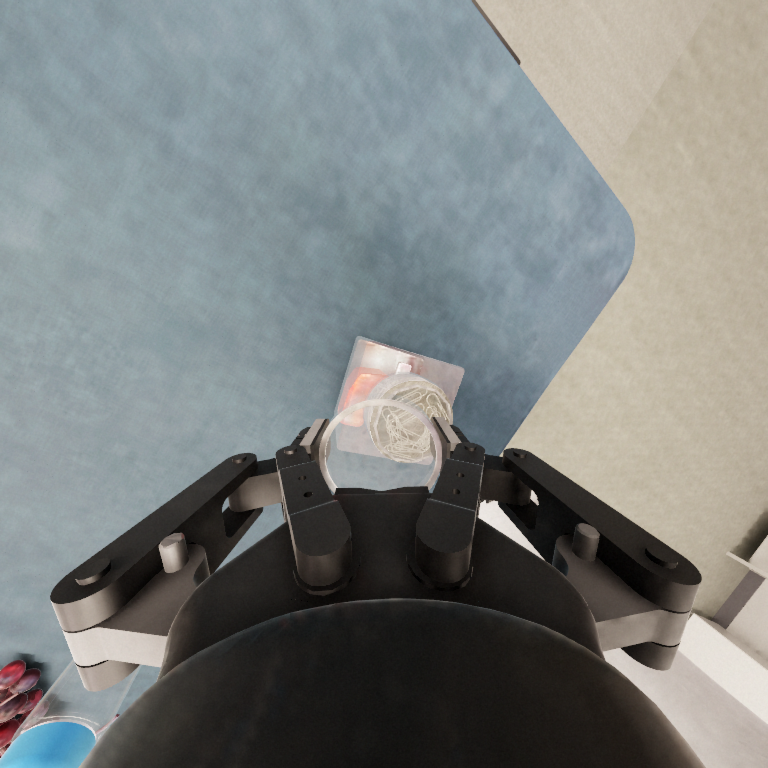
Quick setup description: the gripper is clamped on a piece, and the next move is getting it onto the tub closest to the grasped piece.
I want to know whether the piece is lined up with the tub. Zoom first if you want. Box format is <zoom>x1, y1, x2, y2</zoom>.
<zoom>210, 260, 520, 570</zoom>
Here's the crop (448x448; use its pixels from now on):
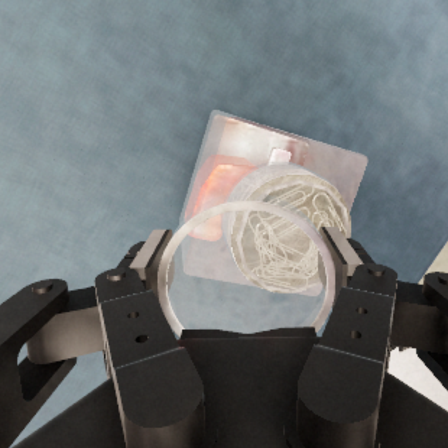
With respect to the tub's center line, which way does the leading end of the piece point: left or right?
right
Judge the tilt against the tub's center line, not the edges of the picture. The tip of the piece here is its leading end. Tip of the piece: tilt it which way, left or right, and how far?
11.2° to the left
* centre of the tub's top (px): [296, 238]
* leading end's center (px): [246, 271]
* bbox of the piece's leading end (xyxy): [164, 192, 328, 342]
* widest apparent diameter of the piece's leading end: 164 px
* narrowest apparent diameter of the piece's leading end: 150 px
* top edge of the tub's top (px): [297, 180]
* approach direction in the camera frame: [-0.22, -0.21, 0.95]
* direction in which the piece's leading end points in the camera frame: [-0.02, -0.22, 0.98]
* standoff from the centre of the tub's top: 27 mm
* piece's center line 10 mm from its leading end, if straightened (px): [252, 284]
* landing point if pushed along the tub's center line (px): [234, 244]
